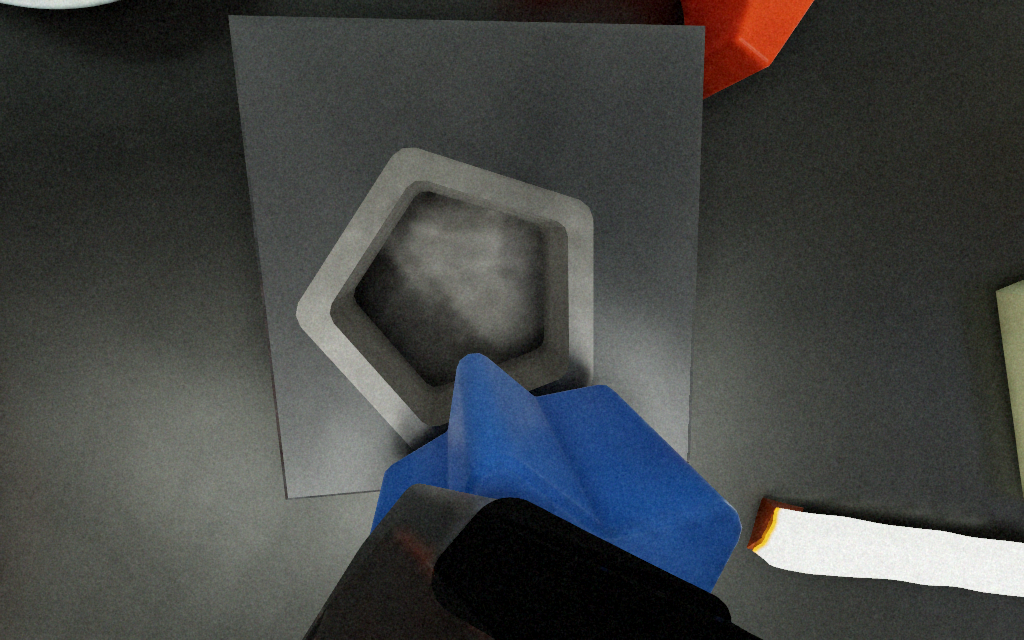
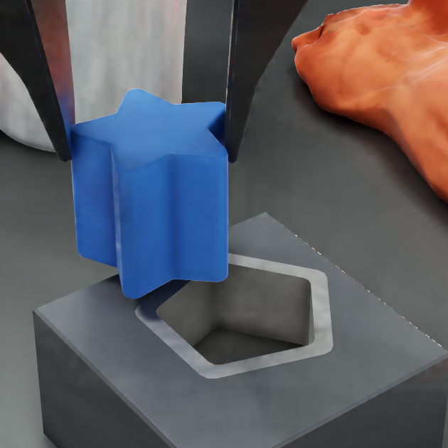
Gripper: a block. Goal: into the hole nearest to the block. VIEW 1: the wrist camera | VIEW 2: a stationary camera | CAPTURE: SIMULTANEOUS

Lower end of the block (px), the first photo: (512, 466)
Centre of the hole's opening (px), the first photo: (463, 306)
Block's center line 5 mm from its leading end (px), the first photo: (516, 480)
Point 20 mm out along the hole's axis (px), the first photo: (468, 328)
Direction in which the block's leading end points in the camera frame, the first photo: [-0.13, -0.19, 0.97]
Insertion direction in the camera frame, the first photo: [-0.13, -0.17, 0.98]
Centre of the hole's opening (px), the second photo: (241, 310)
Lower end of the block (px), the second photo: (160, 252)
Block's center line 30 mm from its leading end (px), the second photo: (156, 159)
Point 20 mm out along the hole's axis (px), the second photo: (242, 250)
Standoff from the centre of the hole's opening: 5.9 mm
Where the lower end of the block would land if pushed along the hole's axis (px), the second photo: (160, 269)
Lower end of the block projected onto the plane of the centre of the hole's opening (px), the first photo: (508, 452)
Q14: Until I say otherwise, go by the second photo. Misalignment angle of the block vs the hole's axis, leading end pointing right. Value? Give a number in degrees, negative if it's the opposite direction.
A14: 0.3
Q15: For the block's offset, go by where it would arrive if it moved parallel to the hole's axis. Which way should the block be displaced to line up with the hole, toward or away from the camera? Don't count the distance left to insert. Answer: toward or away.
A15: toward
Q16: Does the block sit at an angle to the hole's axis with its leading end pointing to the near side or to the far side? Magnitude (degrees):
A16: Near side, 0.7°
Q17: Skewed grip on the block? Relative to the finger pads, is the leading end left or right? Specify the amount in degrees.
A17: Right, 0.2°
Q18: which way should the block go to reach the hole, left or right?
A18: right
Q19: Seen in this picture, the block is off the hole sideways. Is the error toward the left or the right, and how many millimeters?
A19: Toward the left, 21.9 mm
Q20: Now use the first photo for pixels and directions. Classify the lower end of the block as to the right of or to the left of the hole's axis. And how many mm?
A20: Right, 0.6 mm
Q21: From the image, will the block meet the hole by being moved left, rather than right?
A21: Yes
